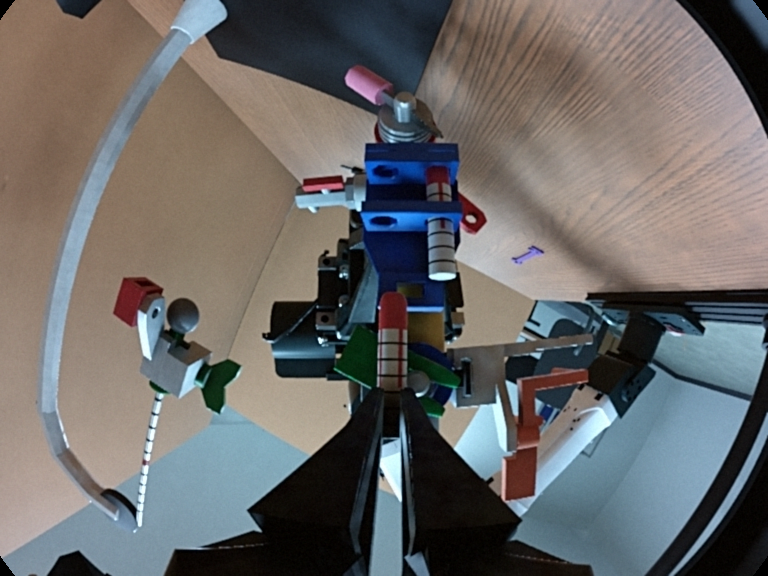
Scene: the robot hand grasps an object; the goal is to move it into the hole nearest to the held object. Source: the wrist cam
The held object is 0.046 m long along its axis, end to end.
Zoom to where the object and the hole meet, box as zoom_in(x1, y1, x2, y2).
zoom_in(290, 130, 570, 410)
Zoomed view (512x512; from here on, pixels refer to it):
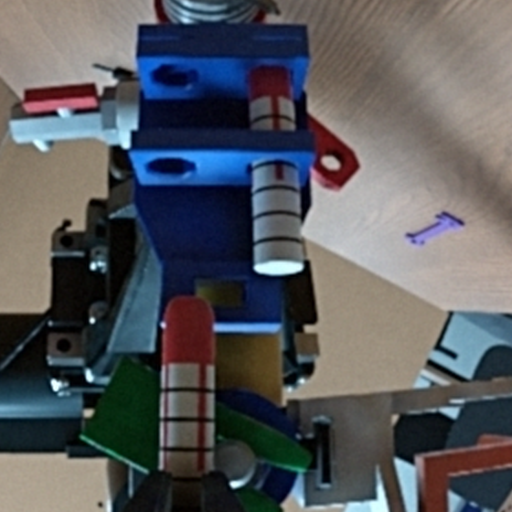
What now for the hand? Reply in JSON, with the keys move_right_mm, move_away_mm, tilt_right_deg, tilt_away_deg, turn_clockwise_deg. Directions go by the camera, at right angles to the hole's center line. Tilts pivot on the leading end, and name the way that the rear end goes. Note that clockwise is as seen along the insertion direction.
{"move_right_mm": -3.7, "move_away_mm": 4.5, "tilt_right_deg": 0, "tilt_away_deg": 4, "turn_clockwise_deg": 0}
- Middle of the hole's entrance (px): (172, 167)
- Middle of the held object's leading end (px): (189, 300)
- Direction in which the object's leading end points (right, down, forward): [0.02, -0.97, 0.26]
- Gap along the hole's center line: 27 mm
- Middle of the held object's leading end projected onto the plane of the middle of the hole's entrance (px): (190, 159)
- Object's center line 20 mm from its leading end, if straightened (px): (187, 412)
